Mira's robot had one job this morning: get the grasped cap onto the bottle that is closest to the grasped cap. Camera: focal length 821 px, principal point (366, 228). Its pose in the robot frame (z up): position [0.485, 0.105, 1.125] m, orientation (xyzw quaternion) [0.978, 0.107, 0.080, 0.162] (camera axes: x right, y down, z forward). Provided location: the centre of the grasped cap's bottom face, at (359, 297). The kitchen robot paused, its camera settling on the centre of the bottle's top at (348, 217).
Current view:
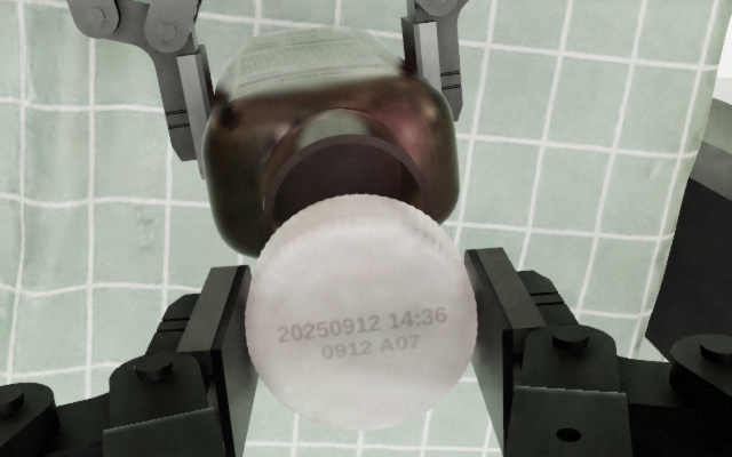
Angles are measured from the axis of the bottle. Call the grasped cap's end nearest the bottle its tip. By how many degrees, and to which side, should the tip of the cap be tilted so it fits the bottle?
4.8° to the left

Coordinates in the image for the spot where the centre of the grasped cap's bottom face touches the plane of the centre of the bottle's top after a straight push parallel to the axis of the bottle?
(351, 269)

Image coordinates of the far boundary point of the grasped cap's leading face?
(387, 389)

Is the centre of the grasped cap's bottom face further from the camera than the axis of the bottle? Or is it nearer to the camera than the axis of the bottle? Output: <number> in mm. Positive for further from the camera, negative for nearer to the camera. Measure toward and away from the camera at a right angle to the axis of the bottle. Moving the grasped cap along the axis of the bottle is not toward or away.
11

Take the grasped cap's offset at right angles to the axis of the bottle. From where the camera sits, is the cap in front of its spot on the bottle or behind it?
behind

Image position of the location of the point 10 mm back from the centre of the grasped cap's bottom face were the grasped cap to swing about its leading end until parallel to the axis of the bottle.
(366, 320)

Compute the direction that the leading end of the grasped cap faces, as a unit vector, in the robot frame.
[0.09, 0.01, -1.00]

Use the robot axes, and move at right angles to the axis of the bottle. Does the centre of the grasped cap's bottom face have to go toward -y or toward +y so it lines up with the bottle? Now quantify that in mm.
11 mm +y

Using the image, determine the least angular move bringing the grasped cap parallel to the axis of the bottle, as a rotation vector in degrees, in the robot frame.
[0, 5, 0]

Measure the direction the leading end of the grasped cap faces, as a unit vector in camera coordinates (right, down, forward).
[-0.03, -0.32, 0.95]

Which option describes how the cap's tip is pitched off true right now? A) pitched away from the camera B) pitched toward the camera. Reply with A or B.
A

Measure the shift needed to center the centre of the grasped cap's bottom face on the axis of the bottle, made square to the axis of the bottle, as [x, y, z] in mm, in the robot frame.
[-3.2, 10.9, 0.0]
